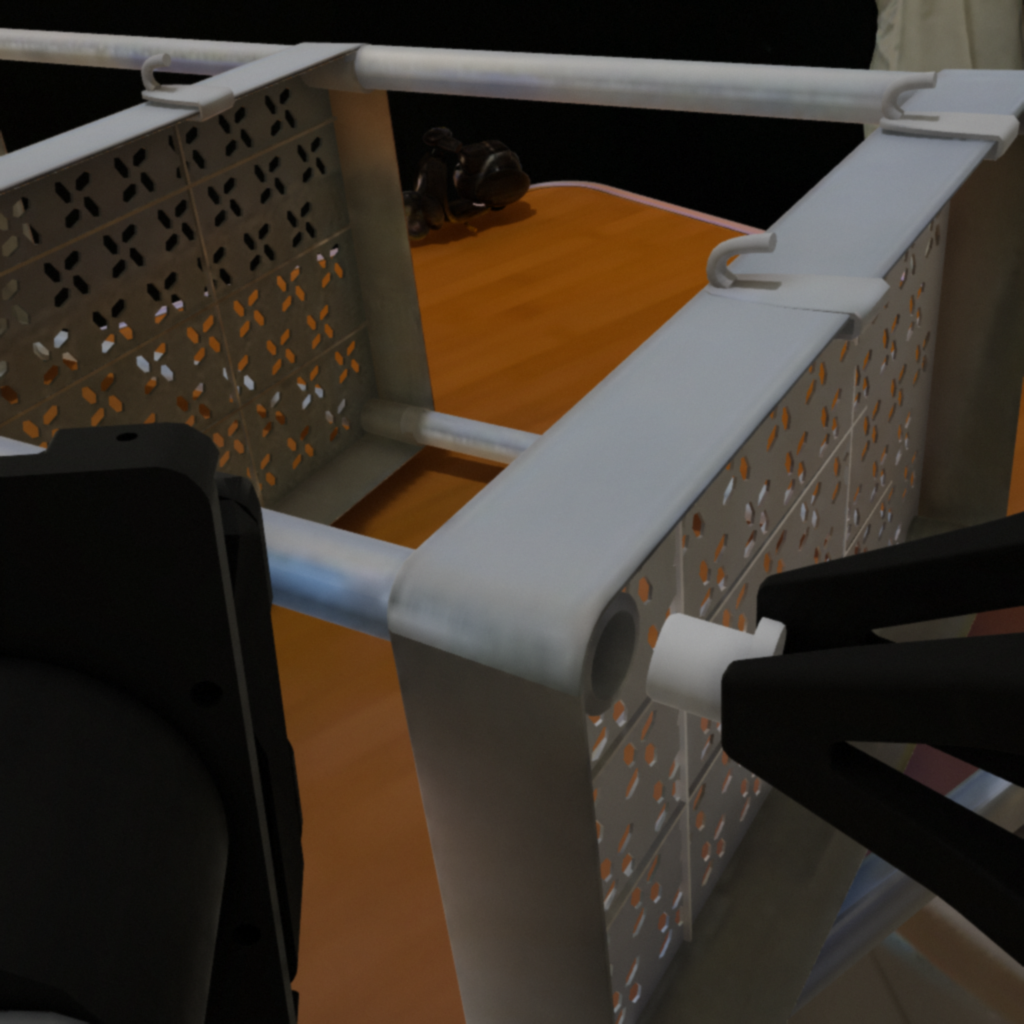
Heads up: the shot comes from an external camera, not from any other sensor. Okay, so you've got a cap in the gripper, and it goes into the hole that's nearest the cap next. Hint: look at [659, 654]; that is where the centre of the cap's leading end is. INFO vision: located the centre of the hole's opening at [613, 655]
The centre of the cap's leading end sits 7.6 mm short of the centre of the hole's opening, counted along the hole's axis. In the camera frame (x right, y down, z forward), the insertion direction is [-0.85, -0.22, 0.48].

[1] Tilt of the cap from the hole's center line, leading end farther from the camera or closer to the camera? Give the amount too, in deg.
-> Closer, 12°

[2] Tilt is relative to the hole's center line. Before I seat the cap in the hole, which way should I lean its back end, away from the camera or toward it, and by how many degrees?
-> Toward the camera, by 12 degrees.

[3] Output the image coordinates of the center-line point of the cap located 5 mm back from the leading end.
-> [693, 665]

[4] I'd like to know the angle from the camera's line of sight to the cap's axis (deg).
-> 82°

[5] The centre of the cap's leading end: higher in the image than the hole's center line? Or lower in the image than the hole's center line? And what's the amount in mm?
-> Higher, 2.1 mm

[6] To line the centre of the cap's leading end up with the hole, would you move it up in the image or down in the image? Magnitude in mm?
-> Down, 2.1 mm

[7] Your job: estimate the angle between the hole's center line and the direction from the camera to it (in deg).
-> 68°

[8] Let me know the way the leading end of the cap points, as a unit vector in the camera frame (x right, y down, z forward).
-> [-0.92, -0.27, 0.29]

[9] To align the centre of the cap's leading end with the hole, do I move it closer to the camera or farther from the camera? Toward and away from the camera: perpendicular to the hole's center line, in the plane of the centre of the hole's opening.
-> Farther

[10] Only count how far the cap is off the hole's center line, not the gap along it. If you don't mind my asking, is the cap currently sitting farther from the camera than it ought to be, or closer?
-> closer

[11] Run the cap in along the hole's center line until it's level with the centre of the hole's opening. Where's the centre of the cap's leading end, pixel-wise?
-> [611, 640]
